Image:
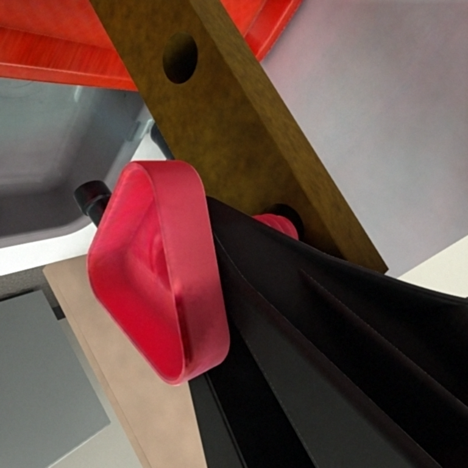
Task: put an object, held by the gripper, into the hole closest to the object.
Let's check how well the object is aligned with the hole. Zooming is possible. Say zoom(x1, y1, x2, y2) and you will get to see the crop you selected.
zoom(120, 90, 380, 350)
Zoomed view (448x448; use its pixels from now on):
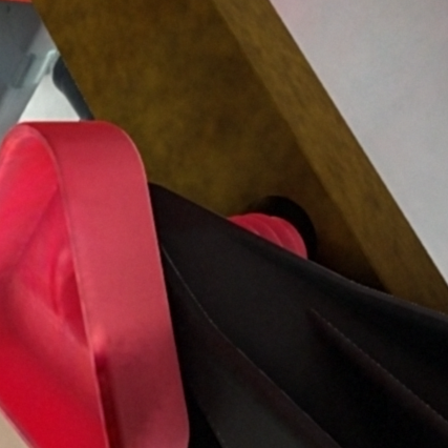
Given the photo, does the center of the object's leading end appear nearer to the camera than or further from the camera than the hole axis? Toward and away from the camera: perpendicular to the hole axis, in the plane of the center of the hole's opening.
Nearer
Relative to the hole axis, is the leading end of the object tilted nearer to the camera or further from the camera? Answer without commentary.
Nearer
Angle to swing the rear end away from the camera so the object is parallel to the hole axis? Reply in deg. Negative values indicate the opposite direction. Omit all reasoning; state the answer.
-10
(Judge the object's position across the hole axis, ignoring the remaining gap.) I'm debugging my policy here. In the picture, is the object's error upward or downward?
Downward
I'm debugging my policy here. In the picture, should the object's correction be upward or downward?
Upward
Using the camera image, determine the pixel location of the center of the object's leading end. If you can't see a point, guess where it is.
[278, 255]
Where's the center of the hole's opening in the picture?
[274, 241]
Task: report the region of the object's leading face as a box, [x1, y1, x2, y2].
[248, 215, 310, 294]
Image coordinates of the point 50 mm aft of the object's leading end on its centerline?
[54, 310]
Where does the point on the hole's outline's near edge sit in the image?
[313, 226]
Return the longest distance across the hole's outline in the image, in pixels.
92 px
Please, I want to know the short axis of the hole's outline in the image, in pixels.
80 px
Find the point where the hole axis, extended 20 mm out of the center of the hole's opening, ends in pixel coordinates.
[220, 259]
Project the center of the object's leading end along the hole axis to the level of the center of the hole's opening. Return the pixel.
[286, 252]
